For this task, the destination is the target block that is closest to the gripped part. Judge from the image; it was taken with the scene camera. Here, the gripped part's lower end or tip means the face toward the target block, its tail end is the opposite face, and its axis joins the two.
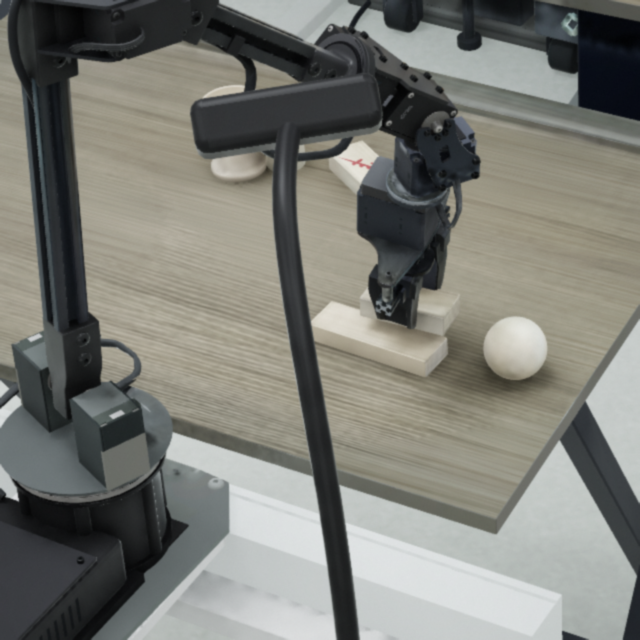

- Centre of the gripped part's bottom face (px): [409, 313]
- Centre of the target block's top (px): [377, 330]
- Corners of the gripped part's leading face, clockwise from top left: [376, 291], [460, 311], [443, 336], [359, 315]
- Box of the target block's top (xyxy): [307, 300, 448, 362]
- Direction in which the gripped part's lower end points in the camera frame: [0.03, 0.80, 0.60]
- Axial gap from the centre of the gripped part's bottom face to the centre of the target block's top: 8.8 mm
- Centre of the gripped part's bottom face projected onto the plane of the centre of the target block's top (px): [410, 324]
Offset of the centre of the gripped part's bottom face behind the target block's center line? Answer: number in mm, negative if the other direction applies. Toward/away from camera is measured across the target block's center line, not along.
4.6
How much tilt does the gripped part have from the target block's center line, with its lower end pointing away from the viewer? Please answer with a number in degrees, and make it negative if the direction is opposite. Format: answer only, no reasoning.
0.4
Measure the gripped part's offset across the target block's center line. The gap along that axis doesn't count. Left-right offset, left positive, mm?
-22.3 mm
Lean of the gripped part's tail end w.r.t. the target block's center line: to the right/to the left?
Right
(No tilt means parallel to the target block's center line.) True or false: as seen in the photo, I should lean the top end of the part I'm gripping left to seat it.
True
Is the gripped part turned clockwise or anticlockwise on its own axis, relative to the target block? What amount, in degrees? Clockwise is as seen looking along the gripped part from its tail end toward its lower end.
Anticlockwise, 8.4 degrees
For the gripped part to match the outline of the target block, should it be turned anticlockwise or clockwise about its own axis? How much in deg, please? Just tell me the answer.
Clockwise, 8.4 degrees
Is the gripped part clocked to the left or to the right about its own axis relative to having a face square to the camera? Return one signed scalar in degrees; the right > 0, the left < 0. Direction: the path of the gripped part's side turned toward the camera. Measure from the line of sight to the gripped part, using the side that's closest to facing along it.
-22.4
